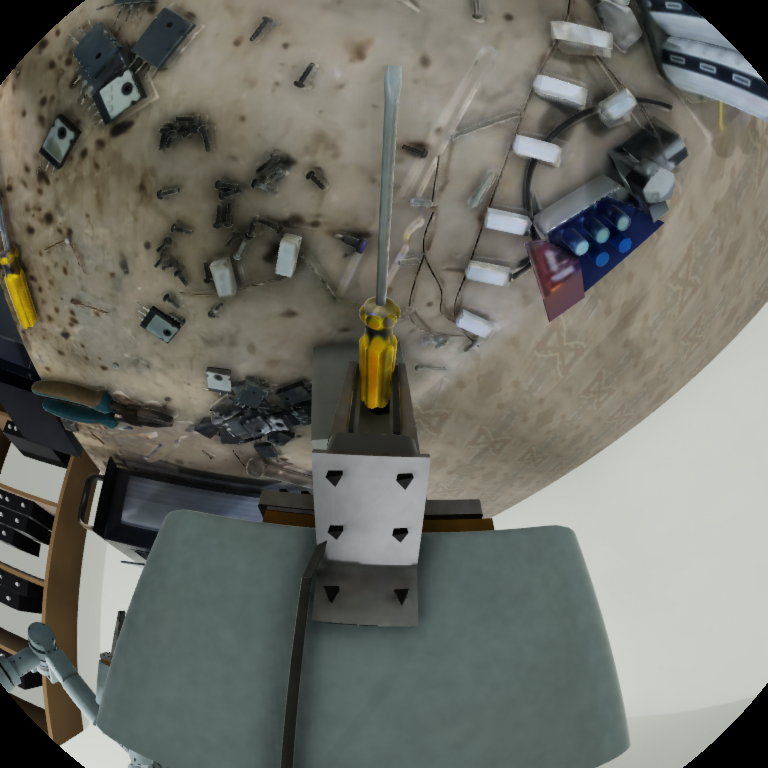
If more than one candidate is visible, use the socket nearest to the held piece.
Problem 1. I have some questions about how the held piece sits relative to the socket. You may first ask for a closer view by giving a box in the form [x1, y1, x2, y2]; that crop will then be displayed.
[290, 310, 440, 460]
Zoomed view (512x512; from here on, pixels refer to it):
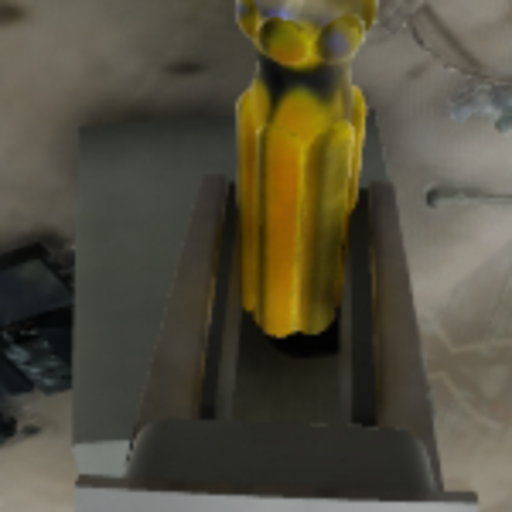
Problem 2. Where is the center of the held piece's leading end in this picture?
(291,303)
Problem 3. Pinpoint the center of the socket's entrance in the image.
(312,308)
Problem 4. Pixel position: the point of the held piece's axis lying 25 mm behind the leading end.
(296,208)
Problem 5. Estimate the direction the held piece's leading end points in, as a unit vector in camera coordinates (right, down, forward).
[-0.05, 0.63, 0.77]
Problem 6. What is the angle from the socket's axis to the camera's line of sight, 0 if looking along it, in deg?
36
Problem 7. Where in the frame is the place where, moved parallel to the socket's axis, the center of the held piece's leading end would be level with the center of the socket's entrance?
(290,333)
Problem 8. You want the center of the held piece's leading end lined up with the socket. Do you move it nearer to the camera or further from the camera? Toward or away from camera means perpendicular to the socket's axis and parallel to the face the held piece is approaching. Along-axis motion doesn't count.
further
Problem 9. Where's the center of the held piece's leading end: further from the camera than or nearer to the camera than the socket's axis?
nearer
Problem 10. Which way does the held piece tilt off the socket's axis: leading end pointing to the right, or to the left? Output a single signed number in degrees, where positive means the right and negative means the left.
-1
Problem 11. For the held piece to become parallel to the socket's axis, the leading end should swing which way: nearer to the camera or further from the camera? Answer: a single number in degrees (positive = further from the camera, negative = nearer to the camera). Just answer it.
1
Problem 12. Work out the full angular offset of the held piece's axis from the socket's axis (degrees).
1
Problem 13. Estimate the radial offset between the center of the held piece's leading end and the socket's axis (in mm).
7
